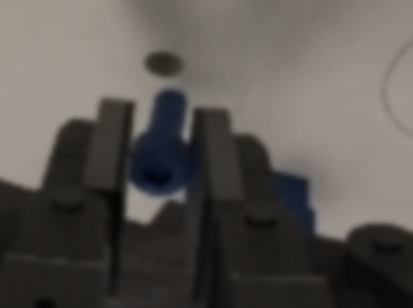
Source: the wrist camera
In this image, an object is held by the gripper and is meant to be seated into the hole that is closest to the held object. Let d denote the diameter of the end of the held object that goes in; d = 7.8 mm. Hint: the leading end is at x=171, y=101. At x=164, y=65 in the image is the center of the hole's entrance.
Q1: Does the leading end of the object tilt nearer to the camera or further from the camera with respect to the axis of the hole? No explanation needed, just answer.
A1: further
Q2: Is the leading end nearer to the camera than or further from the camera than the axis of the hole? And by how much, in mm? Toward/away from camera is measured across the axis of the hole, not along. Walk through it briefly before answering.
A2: Leading end at x=171, y=101, hole at x=164, y=65
Gap along the axis ≈ 5.3 mm
Pushed straight in, it lands at x=174, y=83
Its miss has a component of 16.5 px further from the camera
Scale that way ≈ 2.68 px/mm
Offset = 16.5 / 2.68 = 6.2 mm
Answer: further, 6.2 mm
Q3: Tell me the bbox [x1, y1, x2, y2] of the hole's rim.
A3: [144, 52, 184, 77]
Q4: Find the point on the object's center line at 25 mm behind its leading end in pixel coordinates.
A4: x=157, y=169
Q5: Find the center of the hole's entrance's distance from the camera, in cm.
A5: 18.9 cm
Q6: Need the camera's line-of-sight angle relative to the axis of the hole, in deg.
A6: 51 degrees
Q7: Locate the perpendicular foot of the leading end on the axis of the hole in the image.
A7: x=161, y=83
